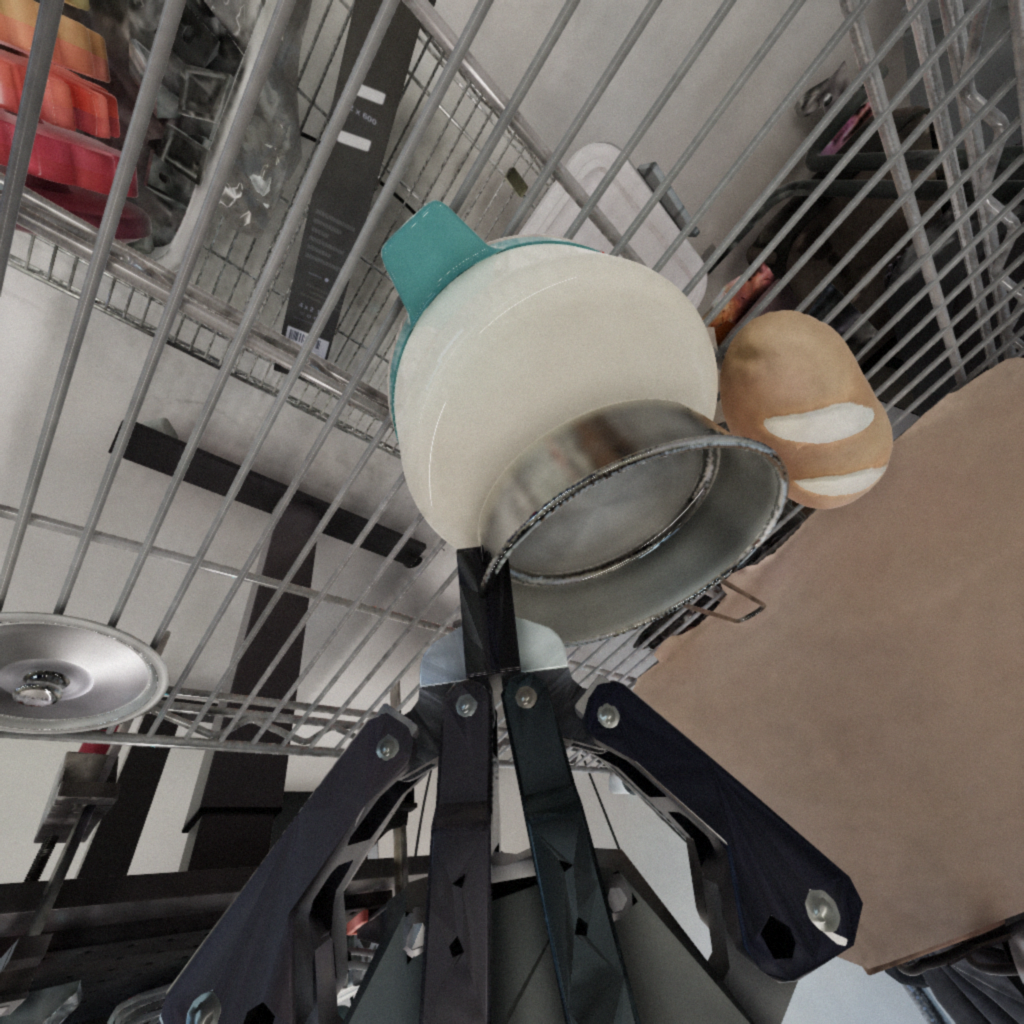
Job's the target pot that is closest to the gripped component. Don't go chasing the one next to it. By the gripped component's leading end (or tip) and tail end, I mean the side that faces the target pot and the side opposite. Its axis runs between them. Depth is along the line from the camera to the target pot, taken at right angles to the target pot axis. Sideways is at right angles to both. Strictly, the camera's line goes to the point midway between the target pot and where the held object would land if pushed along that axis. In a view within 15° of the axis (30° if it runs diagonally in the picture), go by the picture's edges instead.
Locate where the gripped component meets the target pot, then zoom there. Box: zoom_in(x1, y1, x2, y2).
zoom_in(280, 180, 900, 800)
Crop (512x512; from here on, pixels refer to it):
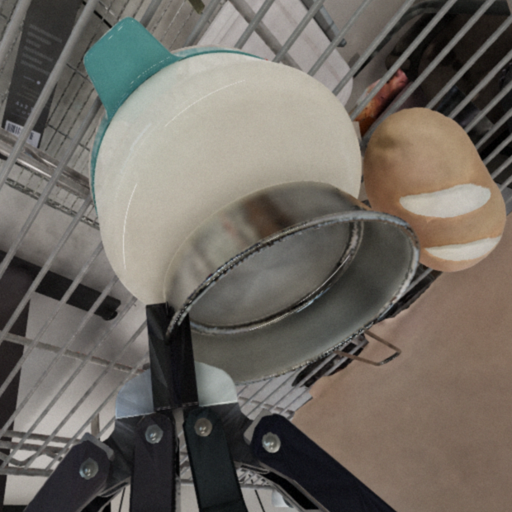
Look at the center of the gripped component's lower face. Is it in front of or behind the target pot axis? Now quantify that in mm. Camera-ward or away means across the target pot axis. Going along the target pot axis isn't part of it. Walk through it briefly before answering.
Leading end at x=261, y=267, target pot at x=245, y=226
Gap along the axis ≈ 12.8 mm
Pushed straight on, it lands at x=249, y=251
Its miss has a component of 22.2 px away from the viewer
Scale that way ≈ 1.74 px/mm
Offset = 22.2 / 1.74 = 12.8 mm
=> Behind, 12.8 mm
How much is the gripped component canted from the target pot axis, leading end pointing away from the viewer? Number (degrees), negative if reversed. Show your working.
If it were straight, the gripped component would be seen about 44° from end-on
It's seen about 55° from end-on
Its tail end leans 55 - 44 = 11° away from the viewer, so its leading end points toward the viewer
=> -11
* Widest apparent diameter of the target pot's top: 266 px
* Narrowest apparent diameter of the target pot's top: 209 px
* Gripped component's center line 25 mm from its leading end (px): x=288, y=313
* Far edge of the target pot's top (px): x=296, y=291
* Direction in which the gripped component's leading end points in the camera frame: [-0.29, -0.72, 0.63]
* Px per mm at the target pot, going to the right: 2.4
